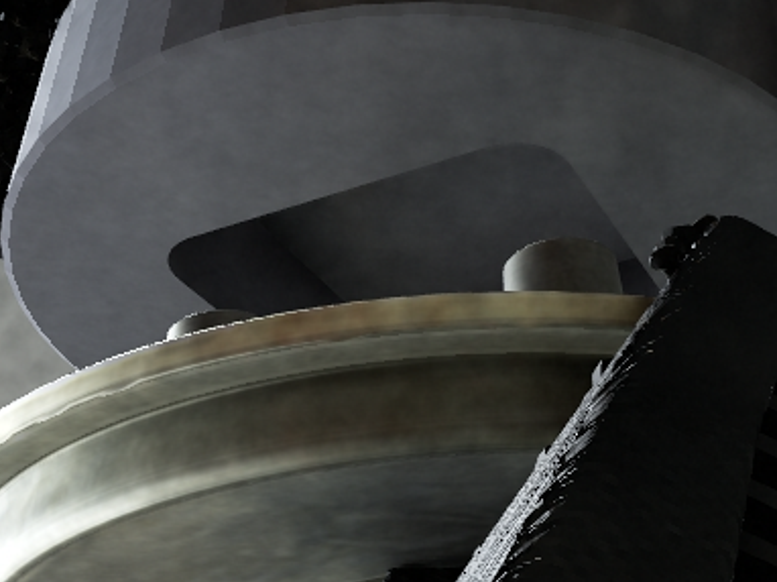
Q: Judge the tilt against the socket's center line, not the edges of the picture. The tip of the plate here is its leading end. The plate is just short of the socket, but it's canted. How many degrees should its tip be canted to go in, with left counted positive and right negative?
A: -4°
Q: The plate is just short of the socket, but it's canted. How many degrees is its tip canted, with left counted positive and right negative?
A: +4°
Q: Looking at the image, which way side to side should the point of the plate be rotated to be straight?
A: Right
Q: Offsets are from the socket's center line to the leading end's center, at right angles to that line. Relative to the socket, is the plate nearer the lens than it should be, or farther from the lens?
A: Nearer
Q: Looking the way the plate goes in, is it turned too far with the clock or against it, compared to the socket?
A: With it
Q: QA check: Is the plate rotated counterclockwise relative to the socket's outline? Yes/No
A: No
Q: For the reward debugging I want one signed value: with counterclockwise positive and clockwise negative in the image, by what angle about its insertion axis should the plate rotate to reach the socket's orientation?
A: 11°
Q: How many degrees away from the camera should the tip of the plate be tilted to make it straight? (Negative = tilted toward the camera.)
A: 3°
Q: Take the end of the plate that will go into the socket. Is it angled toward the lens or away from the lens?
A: Toward the lens
